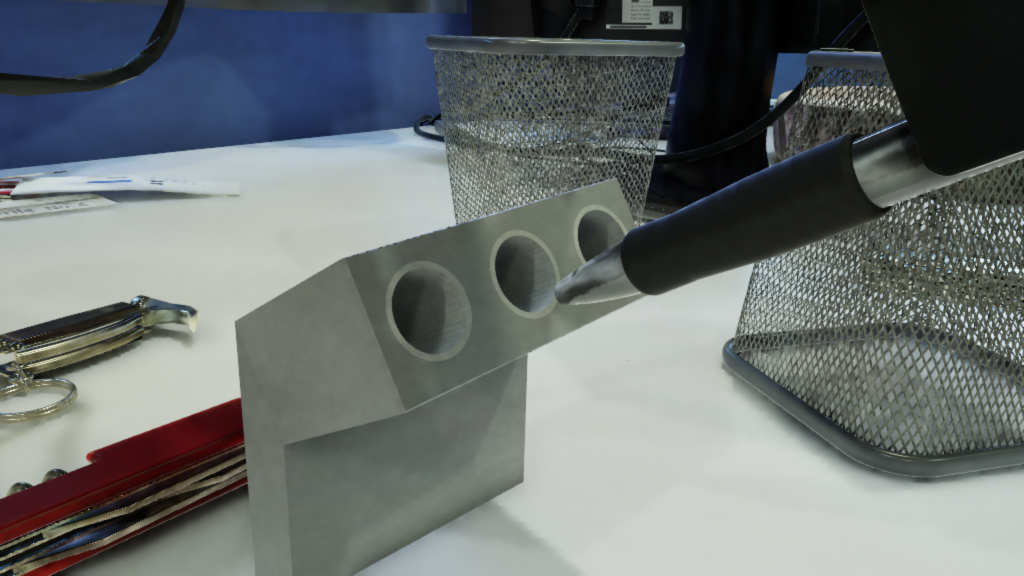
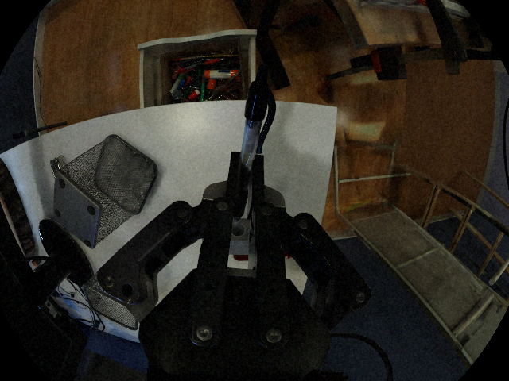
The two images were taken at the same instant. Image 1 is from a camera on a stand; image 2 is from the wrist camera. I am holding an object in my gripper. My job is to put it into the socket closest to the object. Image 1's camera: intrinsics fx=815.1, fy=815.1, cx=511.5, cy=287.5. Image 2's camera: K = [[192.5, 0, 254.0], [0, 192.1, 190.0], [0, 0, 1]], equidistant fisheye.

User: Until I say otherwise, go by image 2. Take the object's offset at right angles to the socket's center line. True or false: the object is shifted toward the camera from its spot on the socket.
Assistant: False
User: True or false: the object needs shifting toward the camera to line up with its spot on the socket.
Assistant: True
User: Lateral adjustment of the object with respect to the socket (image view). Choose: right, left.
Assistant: Right
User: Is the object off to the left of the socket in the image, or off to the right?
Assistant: It's off to the left.
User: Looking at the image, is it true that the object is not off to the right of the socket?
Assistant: Yes
